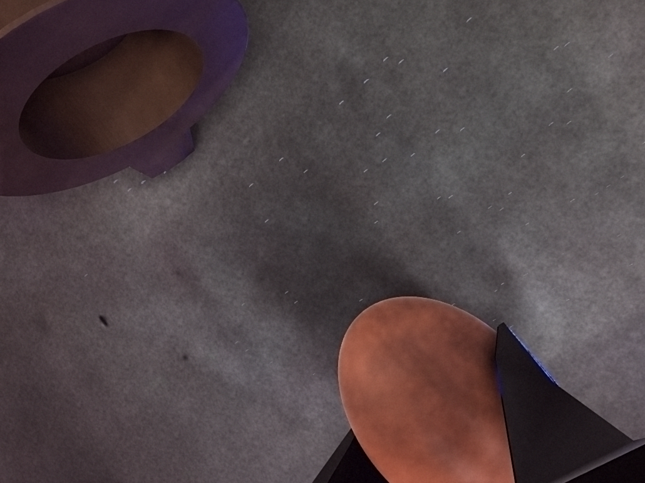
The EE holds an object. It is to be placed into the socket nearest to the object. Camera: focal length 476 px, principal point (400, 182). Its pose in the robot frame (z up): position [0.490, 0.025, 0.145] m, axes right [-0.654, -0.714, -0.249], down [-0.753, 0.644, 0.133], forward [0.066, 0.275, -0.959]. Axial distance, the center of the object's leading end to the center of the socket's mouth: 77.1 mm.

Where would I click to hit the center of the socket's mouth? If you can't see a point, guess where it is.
(122, 98)
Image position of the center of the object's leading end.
(355, 318)
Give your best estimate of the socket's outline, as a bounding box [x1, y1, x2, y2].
[18, 29, 203, 159]
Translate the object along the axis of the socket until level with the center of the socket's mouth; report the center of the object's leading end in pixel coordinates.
(163, 89)
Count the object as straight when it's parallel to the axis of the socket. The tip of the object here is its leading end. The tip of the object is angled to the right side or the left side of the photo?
It is angled to the left side.
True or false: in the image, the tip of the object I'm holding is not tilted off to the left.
False
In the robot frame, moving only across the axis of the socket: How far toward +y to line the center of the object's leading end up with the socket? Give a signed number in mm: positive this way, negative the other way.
4
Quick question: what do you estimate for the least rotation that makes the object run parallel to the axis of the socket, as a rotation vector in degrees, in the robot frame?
[0, 4, -5]
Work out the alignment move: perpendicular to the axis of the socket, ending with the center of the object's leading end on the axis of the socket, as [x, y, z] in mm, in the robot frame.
[0.0, 3.9, 10.4]
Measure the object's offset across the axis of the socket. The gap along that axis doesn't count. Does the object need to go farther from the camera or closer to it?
Closer to the camera, by 7 mm.
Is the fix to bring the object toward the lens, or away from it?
Toward the lens, 7 mm.
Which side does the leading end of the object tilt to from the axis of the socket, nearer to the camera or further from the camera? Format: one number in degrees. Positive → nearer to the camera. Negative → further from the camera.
0
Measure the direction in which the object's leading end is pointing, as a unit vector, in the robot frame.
[0.99, 0.09, 0.06]
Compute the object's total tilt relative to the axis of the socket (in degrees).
6°
